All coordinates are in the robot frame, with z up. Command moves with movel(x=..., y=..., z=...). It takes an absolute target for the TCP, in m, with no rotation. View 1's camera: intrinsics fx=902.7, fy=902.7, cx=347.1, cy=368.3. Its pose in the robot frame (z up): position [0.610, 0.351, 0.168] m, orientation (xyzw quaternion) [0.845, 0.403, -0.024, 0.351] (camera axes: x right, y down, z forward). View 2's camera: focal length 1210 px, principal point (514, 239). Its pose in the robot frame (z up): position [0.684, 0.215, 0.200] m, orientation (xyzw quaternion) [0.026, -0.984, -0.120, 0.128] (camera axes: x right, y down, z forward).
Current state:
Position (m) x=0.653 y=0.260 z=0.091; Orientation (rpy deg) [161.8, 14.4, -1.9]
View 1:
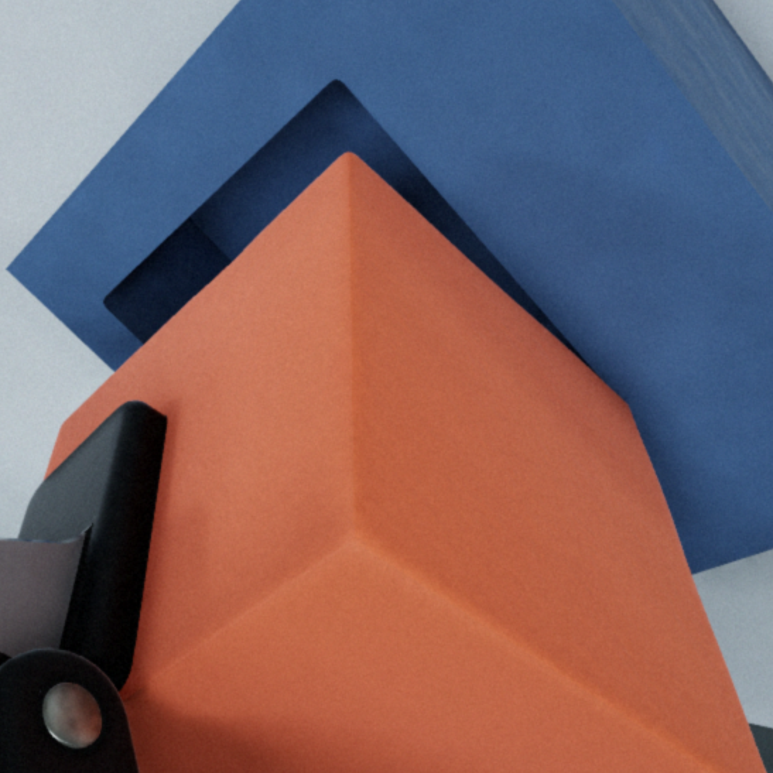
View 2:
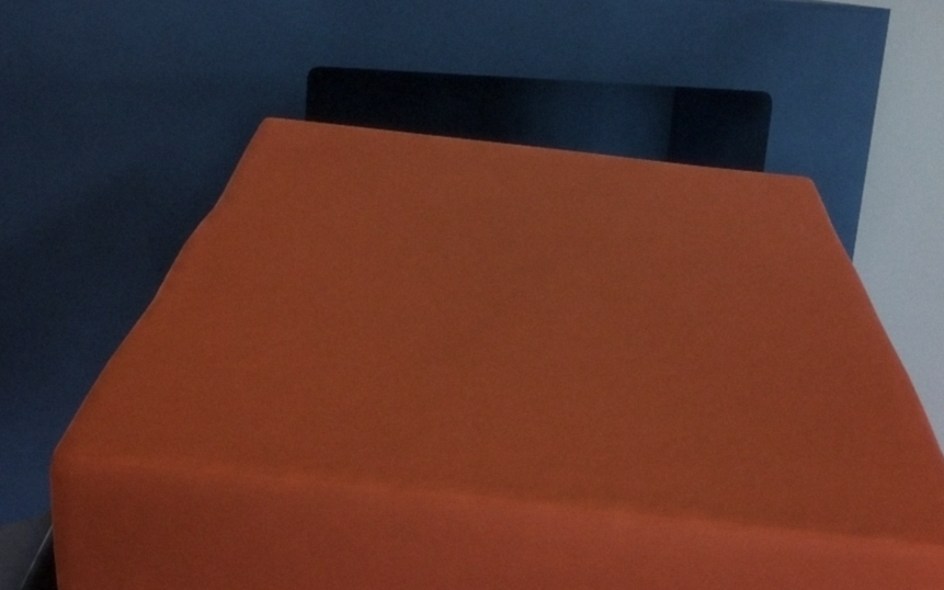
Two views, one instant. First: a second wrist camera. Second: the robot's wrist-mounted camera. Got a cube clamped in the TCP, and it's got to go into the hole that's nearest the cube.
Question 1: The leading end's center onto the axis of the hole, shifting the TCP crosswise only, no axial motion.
movel(x=0.647, y=0.257, z=0.091)
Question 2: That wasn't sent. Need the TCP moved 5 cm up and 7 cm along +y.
movel(x=0.653, y=0.330, z=0.141)
